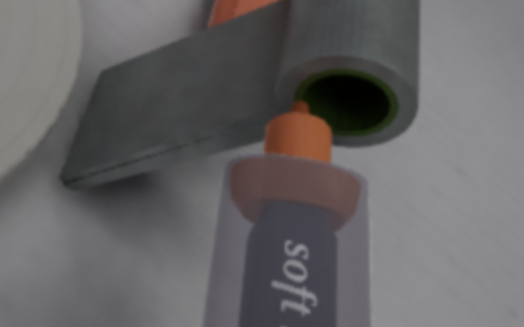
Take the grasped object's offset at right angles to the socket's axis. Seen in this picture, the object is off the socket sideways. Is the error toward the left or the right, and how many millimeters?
Toward the left, 8.3 mm
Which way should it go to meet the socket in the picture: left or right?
Right
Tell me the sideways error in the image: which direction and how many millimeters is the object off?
Left, 8.3 mm
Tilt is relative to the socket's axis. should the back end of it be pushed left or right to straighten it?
left
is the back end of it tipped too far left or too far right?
right
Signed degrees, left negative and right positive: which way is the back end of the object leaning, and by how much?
+4°
